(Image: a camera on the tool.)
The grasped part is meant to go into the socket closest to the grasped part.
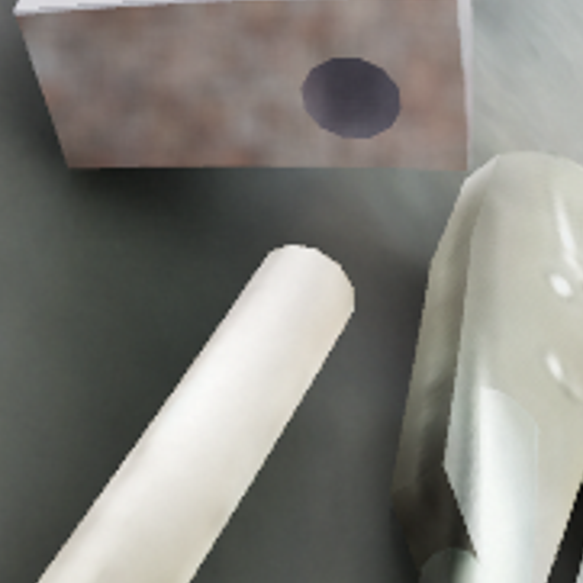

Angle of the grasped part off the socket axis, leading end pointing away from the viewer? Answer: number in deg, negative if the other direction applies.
4

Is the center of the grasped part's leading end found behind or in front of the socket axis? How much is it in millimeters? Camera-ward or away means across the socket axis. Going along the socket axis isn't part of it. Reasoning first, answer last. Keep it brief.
Leading end at [311, 281], socket at [351, 98]
Gap along the axis ≈ 25.6 mm
Pushed straight in, it lands at [335, 125]
Its miss has a component of 28.8 px away from the viewer
Scale that way ≈ 7.08 px/mm
Offset = 28.8 / 7.08 = 4.1 mm
So: 4.1 mm behind

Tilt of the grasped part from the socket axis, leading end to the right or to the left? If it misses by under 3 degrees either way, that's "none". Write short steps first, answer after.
Leading end at [311, 281]
30 mm back along its center line: [180, 483]
If it were straight, that would be at [264, 527]
The difference has a component of 90.0 px to the left
At about 11.75 px/mm, that's 90.0 / 11.75 = 7.7 mm
Its back end leans asin(7.7 / 30) = 15° that way, so its leading end points to the right
So: right
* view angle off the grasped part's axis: 43 degrees
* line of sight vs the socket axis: 36 degrees
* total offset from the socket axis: 4.3 mm
